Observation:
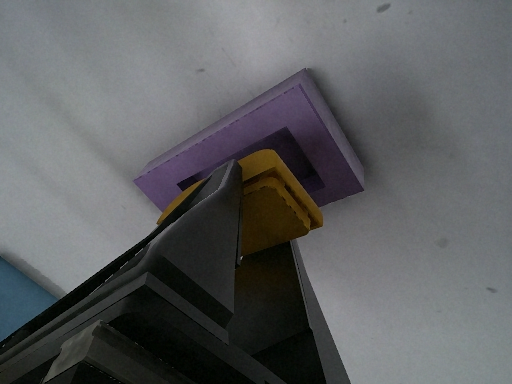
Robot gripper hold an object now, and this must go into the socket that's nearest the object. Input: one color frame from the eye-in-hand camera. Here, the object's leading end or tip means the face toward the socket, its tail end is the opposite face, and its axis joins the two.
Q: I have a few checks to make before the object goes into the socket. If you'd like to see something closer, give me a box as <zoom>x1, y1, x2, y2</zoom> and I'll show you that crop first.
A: <zoom>140, 30, 410, 300</zoom>
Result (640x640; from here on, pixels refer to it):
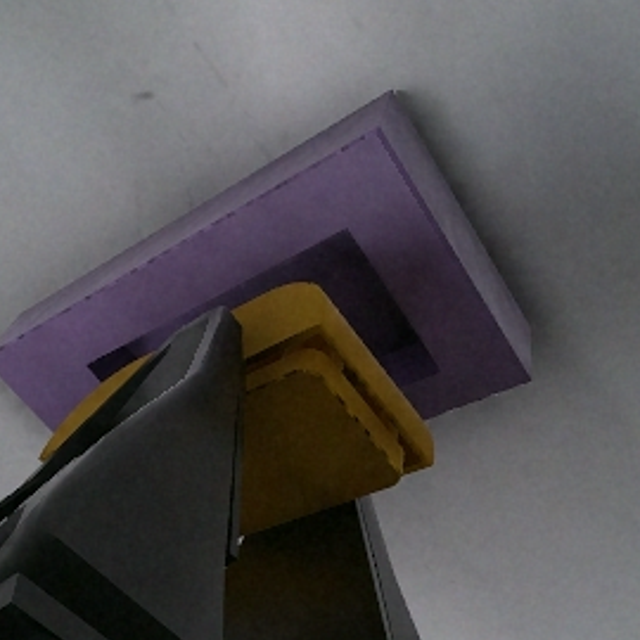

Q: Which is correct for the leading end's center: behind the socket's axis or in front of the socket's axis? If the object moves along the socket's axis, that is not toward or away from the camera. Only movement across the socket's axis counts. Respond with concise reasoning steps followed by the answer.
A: Leading end at [247, 390], socket at [253, 368]
Gap along the axis ≈ 8.7 mm
Pushed straight in, it lands at [258, 363]
Its miss has a component of 6.1 px toward the viewer
Scale that way ≈ 3.99 px/mm
Offset = 6.1 / 3.99 = 1.5 mm
Final answer: In front

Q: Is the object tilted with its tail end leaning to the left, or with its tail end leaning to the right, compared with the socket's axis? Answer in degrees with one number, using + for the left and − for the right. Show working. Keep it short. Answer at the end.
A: Leading end at [247, 390]
10 mm back along its center line: [234, 426]
If it were straight, that would be at [233, 423]
The difference has a component of 2.1 px to the right
At about 5.6 px/mm, that's 2.1 / 5.6 = 0.4 mm
Its tail end leans asin(0.4 / 10) = 2° that way, so its leading end points to the left
Final answer: -2

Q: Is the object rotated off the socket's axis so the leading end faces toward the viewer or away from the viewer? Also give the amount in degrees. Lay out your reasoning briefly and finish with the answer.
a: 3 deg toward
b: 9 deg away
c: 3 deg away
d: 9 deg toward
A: Leading end at [247, 390]
10 mm back along its center line: [234, 426]
If it were straight, that would be at [233, 423]
The difference has a component of 2.2 px away from the viewer
At about 4.12 px/mm, that's 2.2 / 4.12 = 0.5 mm
Its tail end leans asin(0.5 / 10) = 3° that way, so its leading end points toward the viewer
Final answer: a
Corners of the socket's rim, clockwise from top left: [85, 365], [347, 227], [441, 371], [182, 474]
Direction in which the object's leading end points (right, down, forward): [0.20, -0.64, 0.74]
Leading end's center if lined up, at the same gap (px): [242, 394]
